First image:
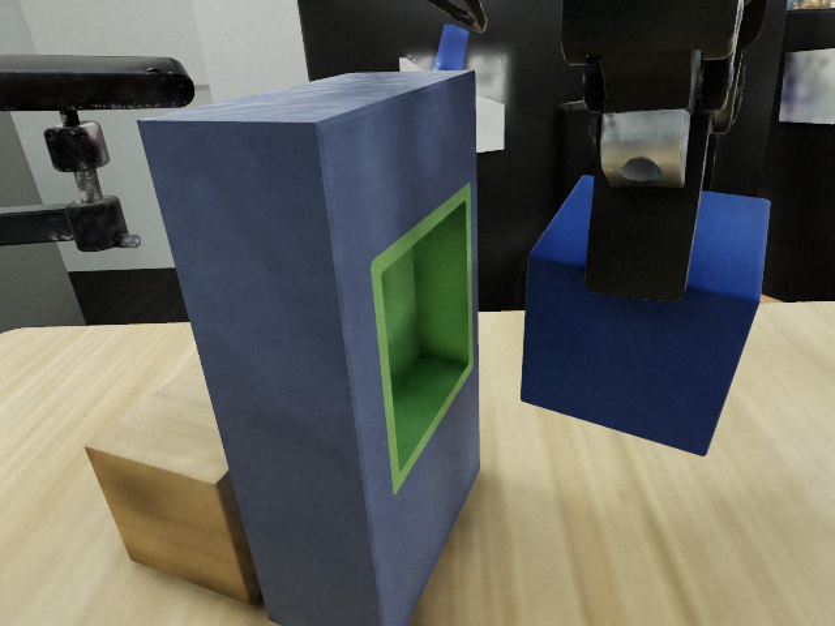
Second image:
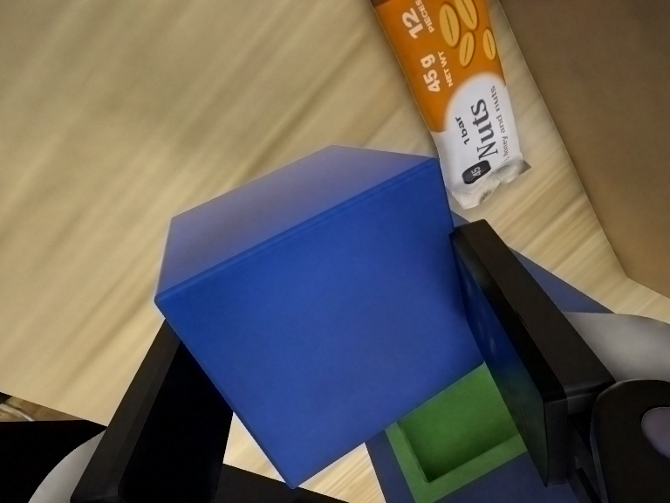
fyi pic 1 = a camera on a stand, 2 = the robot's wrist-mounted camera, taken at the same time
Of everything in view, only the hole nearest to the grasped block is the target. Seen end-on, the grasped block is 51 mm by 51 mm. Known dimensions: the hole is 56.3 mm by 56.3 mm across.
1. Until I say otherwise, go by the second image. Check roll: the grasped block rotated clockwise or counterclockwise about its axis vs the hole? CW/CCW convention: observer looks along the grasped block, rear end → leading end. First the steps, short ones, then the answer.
Across its leading end, its midline runs from (267, 406) to (423, 313)
Matched to the hole, that would run from (265, 395) to (430, 320)
So it's rolled about 9° counterclockwise
=> counterclockwise
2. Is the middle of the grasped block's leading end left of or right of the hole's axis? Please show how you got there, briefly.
Leading end at (349, 357), hole at (460, 355)
Gap along the axis ≈ 25.5 mm
Pushed straight in, it lands at (379, 406)
Its miss has a component of 95.3 px left
Scale that way ≈ 3.11 px/mm
Offset = 95.3 / 3.11 = 30.6 mm
=> left
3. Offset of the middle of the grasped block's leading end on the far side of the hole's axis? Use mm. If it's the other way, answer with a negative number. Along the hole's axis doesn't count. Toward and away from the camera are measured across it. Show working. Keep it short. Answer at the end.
The second image: leading end at (349, 357), hole at (460, 355)
The first image: leading end at (551, 286), hole at (434, 328)
Let g be the gap along the axis, d the offset away from the second image's camera, and s the offset to the right in the second image
s ≈ -30.6 mm
In the second image it looks 7.0 mm out along the axis: 0.61 g + 0.77 d + 0.16 s = 7.0
In the first image it looks 32.7 mm out along the axis: 0.94 g + 0.15 d - 0.31 s = 32.7
Solving: g = 25.4 mm, d = -4.7 mm
=> -4.7
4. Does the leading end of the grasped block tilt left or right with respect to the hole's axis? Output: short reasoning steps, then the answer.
Leading end at (349, 357)
50 mm back along its center line: (276, 197)
If it were straight, that would be at (259, 211)
The difference has a component of 17.8 px right
At about 4.59 px/mm, that's 17.8 / 4.59 = 3.9 mm
Its rear end leans asin(3.9 / 50) = 4° that way, so its leading end points left
=> left
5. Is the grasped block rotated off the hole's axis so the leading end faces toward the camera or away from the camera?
toward
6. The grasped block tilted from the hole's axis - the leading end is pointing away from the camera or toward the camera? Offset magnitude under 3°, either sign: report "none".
toward
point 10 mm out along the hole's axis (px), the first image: (469, 333)
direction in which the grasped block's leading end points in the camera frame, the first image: [-0.88, -0.23, 0.41]
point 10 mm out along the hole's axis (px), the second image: (453, 335)
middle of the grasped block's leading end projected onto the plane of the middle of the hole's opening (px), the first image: (470, 277)
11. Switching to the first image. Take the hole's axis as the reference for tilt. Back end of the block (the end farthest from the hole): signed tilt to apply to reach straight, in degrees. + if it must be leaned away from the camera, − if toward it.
2°
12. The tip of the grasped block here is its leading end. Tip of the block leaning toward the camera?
No
